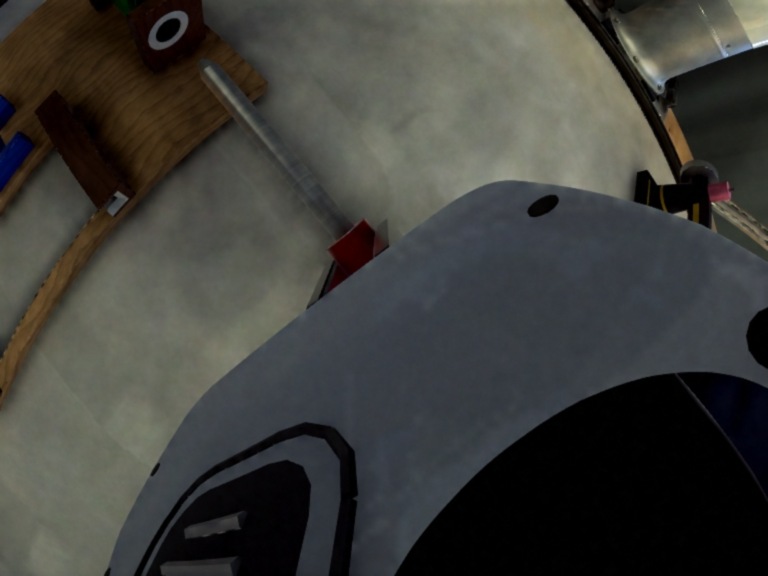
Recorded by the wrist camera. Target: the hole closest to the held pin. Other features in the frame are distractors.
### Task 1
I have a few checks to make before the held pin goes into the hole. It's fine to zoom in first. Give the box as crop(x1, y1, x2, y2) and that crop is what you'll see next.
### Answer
crop(150, 0, 270, 120)
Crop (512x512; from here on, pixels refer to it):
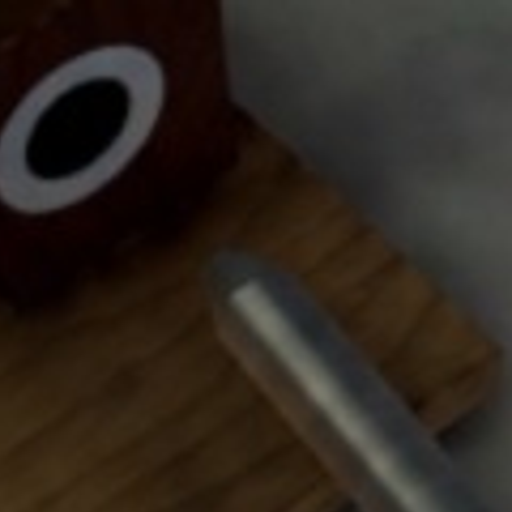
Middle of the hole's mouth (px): (78, 129)
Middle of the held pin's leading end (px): (216, 259)
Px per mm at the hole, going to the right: 9.8
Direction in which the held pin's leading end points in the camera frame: [-0.62, -0.74, -0.26]
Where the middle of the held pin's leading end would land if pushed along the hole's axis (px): (77, 125)
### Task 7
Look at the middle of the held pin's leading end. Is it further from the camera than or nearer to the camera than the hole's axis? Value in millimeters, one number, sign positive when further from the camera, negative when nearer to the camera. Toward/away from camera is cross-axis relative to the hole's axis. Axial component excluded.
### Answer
-0.7
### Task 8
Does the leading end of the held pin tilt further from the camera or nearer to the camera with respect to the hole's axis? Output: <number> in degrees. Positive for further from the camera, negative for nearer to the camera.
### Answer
1
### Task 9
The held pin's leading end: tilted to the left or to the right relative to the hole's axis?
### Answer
Right
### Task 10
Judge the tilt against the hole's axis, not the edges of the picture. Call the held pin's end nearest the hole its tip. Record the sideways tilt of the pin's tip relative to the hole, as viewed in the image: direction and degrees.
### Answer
Right, 4°
